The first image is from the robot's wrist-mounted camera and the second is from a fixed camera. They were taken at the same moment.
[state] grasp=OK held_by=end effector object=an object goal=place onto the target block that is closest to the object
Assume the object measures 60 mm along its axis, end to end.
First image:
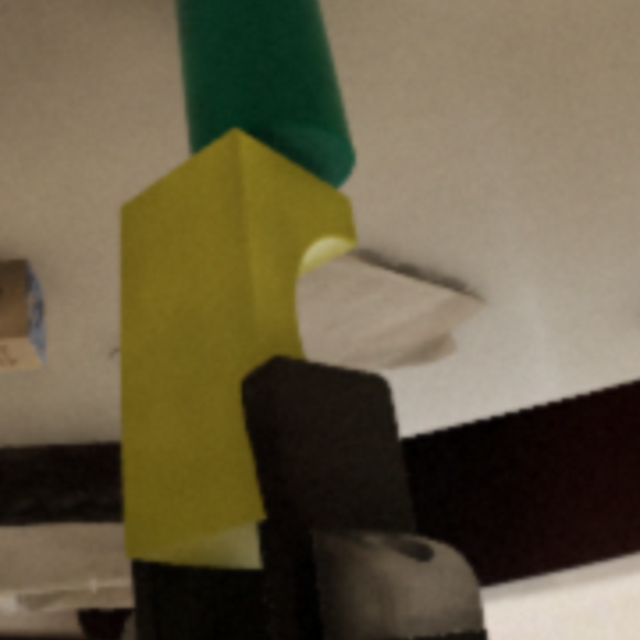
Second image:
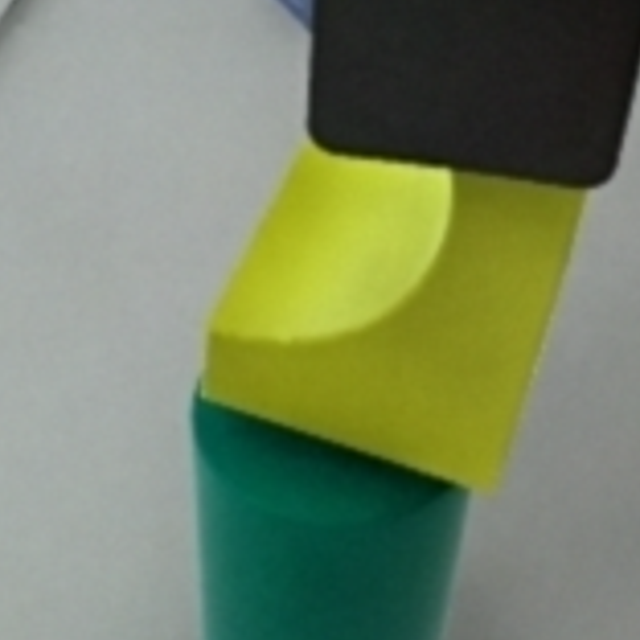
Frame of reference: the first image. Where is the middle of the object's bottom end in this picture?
(235, 201)
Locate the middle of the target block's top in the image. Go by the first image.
(274, 173)
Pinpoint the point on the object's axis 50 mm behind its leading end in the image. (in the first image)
(258, 481)
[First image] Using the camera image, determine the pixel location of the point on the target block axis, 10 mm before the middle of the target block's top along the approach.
(282, 222)
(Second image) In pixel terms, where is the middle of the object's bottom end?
(390, 342)
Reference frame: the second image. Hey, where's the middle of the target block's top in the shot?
(336, 407)
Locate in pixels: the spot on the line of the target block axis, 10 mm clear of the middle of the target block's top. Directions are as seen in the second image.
(340, 334)
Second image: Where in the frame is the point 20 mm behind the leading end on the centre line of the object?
(418, 190)
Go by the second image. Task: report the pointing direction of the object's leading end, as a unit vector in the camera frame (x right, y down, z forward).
[0.04, 0.56, 0.83]
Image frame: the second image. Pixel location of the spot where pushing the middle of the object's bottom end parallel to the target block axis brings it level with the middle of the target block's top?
(388, 367)
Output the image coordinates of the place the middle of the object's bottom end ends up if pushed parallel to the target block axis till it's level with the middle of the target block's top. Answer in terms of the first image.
(233, 185)
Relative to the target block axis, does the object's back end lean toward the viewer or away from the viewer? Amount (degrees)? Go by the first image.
Toward, 4°
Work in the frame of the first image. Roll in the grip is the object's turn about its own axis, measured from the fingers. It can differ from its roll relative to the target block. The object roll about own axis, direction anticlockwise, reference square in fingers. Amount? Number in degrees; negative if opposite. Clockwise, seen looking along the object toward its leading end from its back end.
-12
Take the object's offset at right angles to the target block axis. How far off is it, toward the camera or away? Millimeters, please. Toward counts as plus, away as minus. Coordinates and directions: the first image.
-1.9 mm
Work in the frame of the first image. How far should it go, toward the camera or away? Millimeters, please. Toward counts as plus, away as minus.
+1.9 mm
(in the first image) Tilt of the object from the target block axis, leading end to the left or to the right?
Right
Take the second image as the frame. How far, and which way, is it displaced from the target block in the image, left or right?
4.8 mm right
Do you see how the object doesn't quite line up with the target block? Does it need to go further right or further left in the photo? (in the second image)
It needs to go further left.
